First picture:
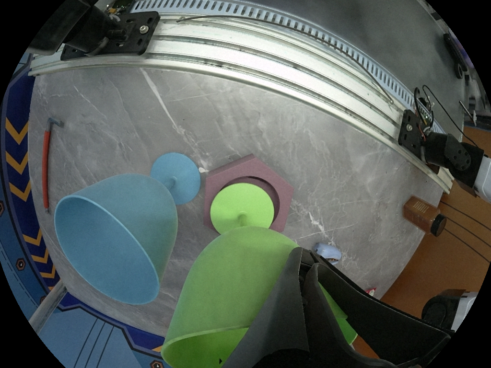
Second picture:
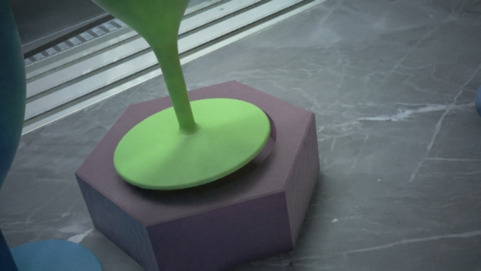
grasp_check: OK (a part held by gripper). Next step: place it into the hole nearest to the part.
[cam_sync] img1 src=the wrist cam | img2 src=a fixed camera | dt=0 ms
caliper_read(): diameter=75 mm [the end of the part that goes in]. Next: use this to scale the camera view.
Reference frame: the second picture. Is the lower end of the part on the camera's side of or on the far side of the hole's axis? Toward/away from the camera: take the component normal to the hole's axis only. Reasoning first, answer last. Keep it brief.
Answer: The second picture: leading end at (192, 141), hole at (196, 141)
The first picture: leading end at (242, 213), hole at (247, 207)
Let g be the gap along the axis, d the offset away from the second picture's camera, and s the offset to the right in the second picture
s ≈ -2.1 mm
In the second picture it looks 0.4 mm out along the axis: 0.83 g + 0.55 d = 0.4
In the first picture it looks 6.1 mm out along the axis: 0.44 g - 0.59 d + 0.67 s = 6.1
Solving: g = 6.0 mm, d = -8.3 mm
Final answer: camera's side
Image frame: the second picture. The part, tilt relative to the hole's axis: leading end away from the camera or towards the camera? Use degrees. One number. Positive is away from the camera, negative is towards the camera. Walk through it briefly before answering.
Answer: Leading end at (192, 141)
50 mm back along its center line: (164, 44)
If it were straight, that would be at (169, 46)
The difference has a component of 3.1 px away from the camera
At about 0.99 px/mm, that's 3.1 / 0.99 = 3.1 mm
Its back end leans asin(3.1 / 50) = 4° that way, so its leading end points towards the camera
Final answer: -4
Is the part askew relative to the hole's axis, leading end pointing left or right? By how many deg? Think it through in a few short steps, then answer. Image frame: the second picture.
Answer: Leading end at (192, 141)
50 mm back along its center line: (164, 44)
If it were straight, that would be at (169, 46)
The difference has a component of 5.1 px left
At about 2.34 px/mm, that's 5.1 / 2.34 = 2.2 mm
Its back end leans asin(2.2 / 50) = 3° that way, so its leading end points right
Final answer: right, 3°
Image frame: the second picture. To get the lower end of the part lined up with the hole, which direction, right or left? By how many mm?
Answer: right, 2.1 mm
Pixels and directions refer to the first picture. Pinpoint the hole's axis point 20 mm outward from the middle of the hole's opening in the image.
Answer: (249, 215)
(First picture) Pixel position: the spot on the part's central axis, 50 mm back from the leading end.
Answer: (245, 235)
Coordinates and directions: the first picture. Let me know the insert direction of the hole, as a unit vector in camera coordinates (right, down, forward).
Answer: [-0.06, -0.31, 0.95]
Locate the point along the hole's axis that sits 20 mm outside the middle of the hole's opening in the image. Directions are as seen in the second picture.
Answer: (188, 106)
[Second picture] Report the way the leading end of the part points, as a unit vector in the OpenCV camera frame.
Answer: [0.20, 0.84, 0.51]
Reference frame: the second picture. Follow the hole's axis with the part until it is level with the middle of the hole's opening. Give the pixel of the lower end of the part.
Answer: (194, 151)
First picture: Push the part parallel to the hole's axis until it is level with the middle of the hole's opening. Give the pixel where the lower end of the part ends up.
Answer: (242, 211)
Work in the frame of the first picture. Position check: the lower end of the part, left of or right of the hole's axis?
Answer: left
